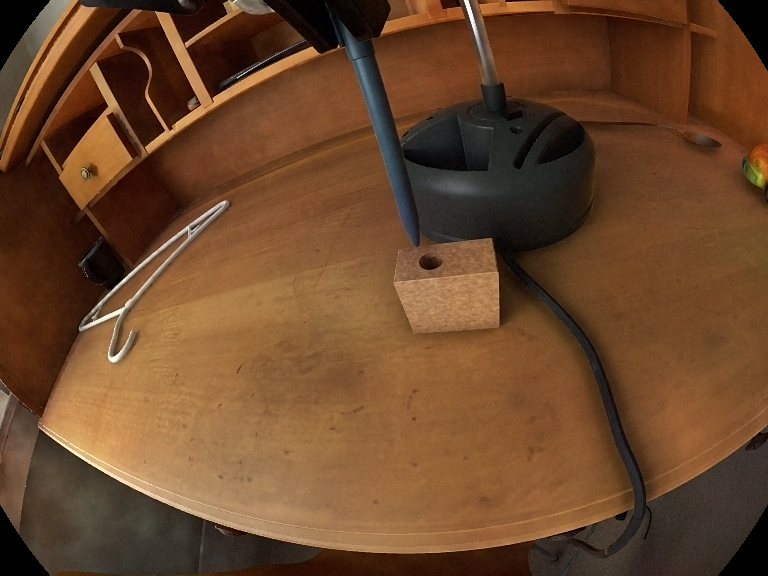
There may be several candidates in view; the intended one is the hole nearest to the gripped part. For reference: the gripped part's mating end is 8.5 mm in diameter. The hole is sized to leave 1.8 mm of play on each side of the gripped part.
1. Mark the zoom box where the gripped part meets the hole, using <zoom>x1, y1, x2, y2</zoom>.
<zoom>380, 190, 490, 300</zoom>
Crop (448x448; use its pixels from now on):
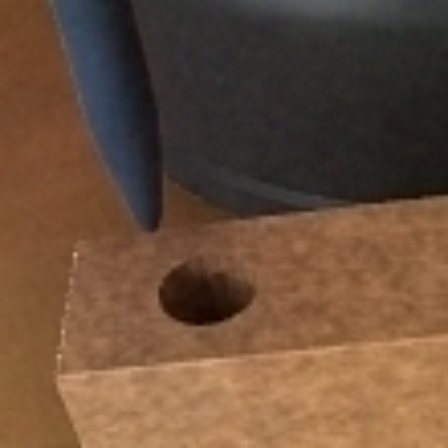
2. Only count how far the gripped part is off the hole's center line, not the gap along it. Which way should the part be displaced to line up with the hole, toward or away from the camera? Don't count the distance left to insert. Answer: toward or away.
toward
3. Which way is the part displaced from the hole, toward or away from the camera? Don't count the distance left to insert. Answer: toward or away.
away
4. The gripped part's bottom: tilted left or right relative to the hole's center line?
left
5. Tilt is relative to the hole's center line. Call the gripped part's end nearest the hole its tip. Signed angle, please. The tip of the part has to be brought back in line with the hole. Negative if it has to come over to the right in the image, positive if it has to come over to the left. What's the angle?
-2°
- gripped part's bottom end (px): (152, 229)
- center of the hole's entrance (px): (208, 288)
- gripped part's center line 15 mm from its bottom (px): (126, 131)
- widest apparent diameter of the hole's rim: 103 px
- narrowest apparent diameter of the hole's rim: 69 px
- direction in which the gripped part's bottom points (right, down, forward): [0.26, 0.67, 0.70]
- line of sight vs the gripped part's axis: 51 deg
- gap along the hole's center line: 3 mm
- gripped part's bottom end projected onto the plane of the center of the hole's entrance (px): (157, 246)
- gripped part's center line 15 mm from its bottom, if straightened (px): (122, 132)
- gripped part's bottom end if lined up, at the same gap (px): (203, 270)
